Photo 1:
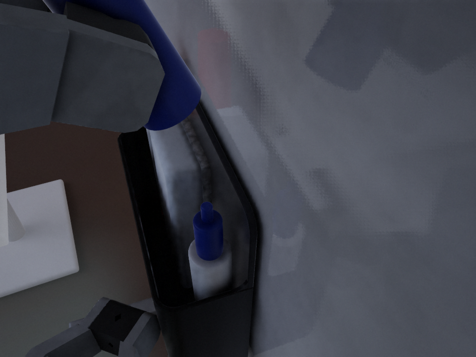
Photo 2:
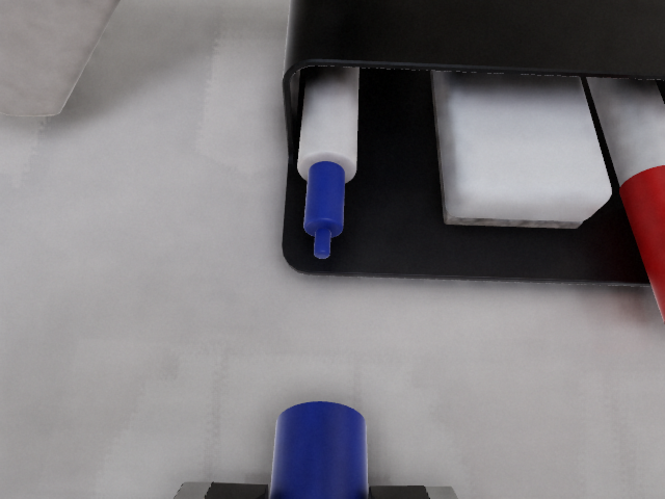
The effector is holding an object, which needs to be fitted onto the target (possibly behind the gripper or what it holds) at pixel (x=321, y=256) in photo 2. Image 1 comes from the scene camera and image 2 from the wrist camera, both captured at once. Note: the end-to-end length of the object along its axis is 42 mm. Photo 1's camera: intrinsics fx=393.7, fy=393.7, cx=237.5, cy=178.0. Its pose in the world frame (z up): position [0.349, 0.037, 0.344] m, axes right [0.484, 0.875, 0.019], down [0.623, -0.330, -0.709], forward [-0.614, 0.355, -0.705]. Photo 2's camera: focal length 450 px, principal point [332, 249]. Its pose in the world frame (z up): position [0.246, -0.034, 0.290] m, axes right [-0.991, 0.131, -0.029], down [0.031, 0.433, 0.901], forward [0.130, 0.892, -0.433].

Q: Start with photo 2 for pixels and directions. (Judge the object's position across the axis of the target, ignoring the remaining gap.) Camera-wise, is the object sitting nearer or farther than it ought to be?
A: nearer
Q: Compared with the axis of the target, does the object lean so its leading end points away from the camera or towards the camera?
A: away
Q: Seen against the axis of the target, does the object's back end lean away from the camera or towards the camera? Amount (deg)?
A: towards, 24°
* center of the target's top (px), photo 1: [206, 205]
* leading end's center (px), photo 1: [169, 103]
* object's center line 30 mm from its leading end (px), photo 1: [100, 6]
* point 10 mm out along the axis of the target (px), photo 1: [205, 185]
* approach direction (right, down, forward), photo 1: [-0.02, 0.71, 0.70]
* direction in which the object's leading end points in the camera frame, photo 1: [0.37, 0.56, 0.74]
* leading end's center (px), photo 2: [321, 426]
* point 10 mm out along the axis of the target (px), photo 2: [320, 291]
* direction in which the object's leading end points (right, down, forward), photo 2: [0.01, -0.64, 0.77]
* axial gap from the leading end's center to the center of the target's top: 4.3 cm
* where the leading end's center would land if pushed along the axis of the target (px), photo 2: [328, 242]
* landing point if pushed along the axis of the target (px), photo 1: [182, 207]
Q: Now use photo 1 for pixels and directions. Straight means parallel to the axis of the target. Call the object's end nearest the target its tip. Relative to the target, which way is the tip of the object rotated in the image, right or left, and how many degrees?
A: Right, 24 degrees
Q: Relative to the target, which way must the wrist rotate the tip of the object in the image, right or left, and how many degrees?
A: Left, 24 degrees
